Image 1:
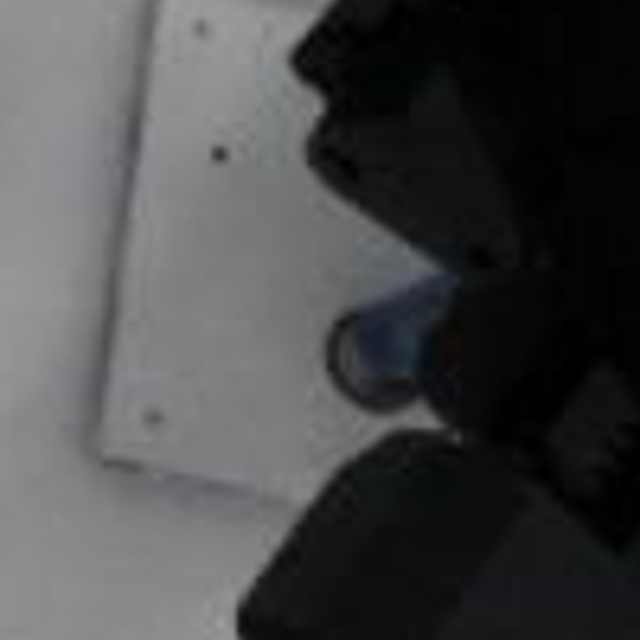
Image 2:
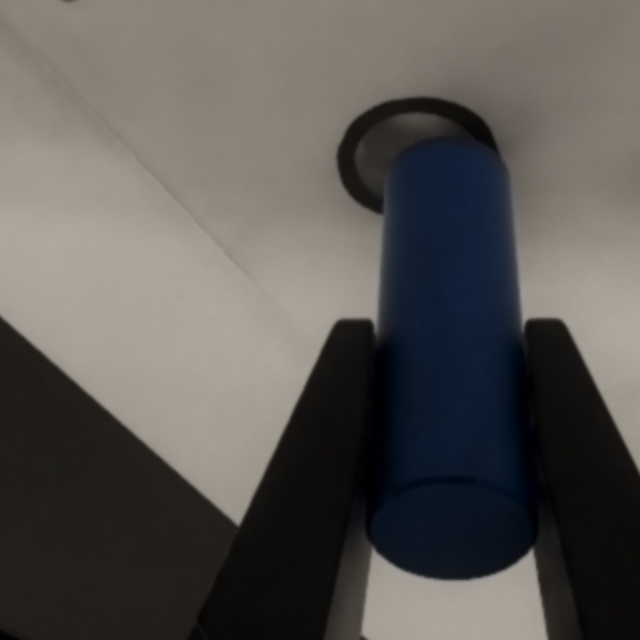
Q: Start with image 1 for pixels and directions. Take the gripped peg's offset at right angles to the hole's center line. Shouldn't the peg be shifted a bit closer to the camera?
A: Yes

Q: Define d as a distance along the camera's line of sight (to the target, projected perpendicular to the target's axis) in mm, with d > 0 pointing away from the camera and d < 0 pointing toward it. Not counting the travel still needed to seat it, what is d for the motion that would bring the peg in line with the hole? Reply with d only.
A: -3

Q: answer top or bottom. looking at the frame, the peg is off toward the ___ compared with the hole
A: top
